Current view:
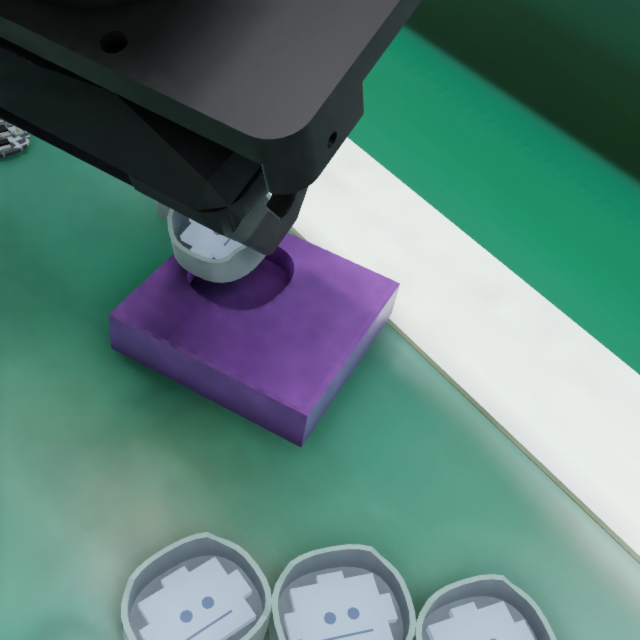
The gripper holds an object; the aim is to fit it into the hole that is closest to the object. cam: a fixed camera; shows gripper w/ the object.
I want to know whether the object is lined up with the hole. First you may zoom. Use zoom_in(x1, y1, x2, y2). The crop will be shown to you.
zoom_in(140, 130, 390, 380)
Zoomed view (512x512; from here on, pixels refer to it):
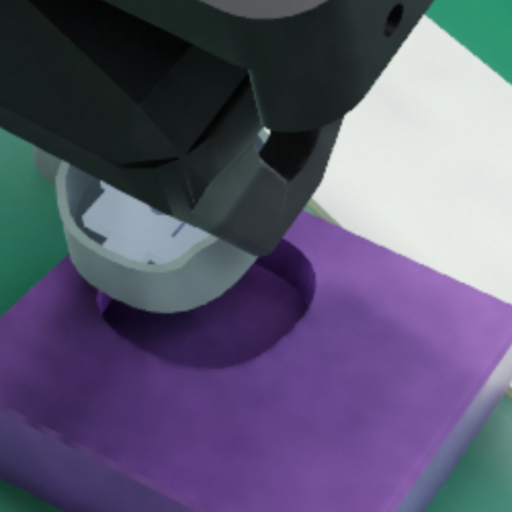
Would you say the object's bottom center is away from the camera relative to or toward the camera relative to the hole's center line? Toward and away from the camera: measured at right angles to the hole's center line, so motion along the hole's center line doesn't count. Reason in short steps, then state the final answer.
Bottom at [175, 224], hole at [208, 287]
Gap along the axis ≈ 6.0 mm
Pushed straight in, it lands at [173, 257]
Its miss has a component of 27.0 px away from the camera
Scale that way ≈ 5.01 px/mm
Offset = 27.0 / 5.01 = 5.4 mm
=> away
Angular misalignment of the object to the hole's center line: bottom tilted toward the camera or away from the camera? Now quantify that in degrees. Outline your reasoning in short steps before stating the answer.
If it were straight, the object would be seen about 49° from end-on
It's seen about 38° from end-on
Its rear end leans 49 - 38 = 11° toward the camera, so its bottom points away from the camera
=> away, 11°
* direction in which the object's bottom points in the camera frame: [-0.01, 0.53, 0.85]
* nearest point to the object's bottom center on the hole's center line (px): [211, 254]
